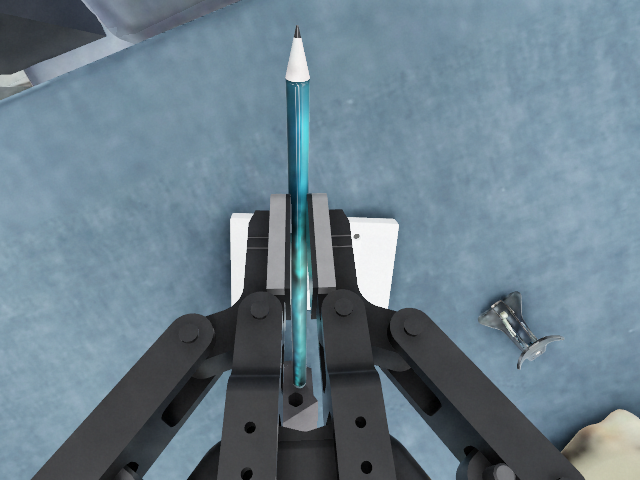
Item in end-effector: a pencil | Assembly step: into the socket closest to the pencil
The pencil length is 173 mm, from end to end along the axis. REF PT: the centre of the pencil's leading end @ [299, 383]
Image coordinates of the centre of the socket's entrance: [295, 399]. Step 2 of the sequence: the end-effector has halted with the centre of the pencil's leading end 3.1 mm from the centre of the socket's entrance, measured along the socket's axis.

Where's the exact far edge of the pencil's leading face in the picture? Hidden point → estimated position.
[299, 377]

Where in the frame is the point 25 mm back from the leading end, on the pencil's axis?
[299, 355]

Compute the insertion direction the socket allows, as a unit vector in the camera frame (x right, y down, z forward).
[-0.03, 0.78, 0.63]

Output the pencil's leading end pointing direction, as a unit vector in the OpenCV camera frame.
[-0.03, 0.76, 0.65]

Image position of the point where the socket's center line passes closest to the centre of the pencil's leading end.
[295, 396]

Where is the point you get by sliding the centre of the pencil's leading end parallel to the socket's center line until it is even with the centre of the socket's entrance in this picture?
[299, 386]

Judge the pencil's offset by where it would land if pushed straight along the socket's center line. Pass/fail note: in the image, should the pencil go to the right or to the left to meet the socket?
To the left

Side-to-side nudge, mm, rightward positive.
-2 mm

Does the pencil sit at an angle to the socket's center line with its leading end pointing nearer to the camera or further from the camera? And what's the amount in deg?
1 degree further

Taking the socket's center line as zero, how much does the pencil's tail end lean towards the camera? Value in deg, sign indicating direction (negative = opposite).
1

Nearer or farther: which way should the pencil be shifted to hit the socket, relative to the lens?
Nearer

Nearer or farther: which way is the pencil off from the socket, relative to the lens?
Farther

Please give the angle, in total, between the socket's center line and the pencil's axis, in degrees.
1
